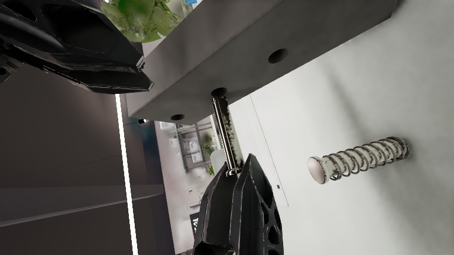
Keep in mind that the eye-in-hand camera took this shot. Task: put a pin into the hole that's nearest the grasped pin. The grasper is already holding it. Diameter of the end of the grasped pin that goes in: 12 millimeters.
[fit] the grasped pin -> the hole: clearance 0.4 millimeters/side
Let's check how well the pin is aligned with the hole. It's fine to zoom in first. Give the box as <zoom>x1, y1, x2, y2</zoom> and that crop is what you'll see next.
<zoom>170, 70, 270, 170</zoom>
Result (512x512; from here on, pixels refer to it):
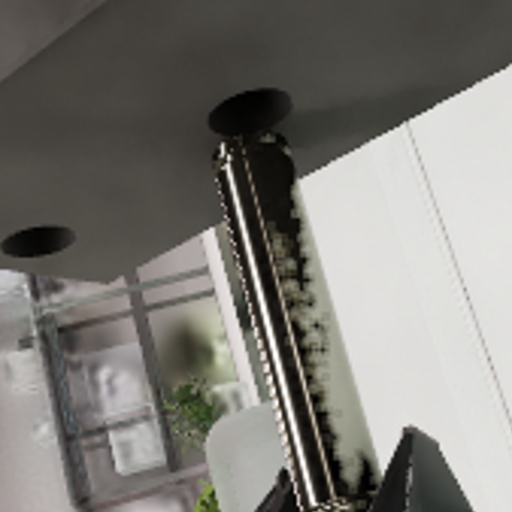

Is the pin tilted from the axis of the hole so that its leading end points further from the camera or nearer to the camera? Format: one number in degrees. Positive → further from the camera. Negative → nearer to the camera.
2

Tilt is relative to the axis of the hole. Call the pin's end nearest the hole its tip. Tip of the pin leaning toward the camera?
No

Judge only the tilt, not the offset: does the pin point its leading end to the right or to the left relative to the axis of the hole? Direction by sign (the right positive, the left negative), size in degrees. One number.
1

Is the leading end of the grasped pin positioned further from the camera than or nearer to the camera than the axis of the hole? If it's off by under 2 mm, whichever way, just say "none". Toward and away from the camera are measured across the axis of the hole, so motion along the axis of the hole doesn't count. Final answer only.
Further

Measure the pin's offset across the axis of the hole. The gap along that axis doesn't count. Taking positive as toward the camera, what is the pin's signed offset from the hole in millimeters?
-8.1 mm

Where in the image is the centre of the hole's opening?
(250, 113)

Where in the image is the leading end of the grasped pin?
(248, 149)

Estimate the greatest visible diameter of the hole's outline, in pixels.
89 px

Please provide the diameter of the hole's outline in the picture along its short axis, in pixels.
42 px

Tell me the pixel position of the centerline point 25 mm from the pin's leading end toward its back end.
(289, 300)

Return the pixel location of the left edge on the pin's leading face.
(210, 159)

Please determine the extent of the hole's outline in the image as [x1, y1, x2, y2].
[207, 88, 293, 136]

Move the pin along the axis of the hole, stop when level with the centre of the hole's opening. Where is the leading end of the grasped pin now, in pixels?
(246, 140)

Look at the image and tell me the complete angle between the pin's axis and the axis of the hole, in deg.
2°
